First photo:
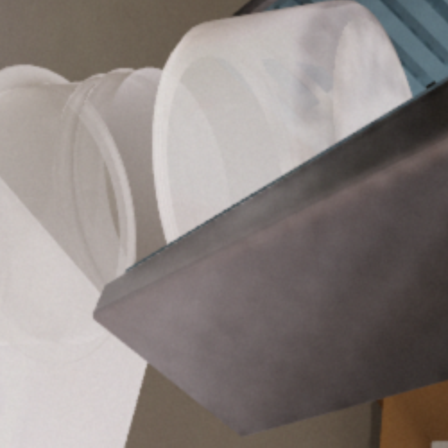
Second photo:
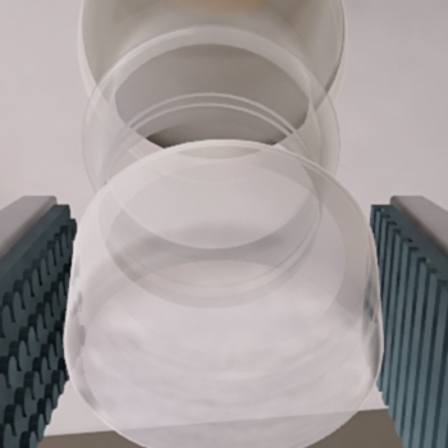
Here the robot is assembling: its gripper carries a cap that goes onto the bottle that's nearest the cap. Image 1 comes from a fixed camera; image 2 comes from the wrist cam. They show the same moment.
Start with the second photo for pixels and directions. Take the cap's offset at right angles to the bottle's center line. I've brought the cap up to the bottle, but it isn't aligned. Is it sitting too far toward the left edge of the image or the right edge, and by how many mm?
The right edge, 2.3 mm

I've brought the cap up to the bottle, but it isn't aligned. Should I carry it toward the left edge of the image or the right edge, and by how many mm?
The left edge, 2.3 mm

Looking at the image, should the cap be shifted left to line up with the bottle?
Yes

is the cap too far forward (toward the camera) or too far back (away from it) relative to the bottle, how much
too far back, 3.0 mm

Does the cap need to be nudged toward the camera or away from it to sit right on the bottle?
Toward it

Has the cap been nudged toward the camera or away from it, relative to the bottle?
Away from it
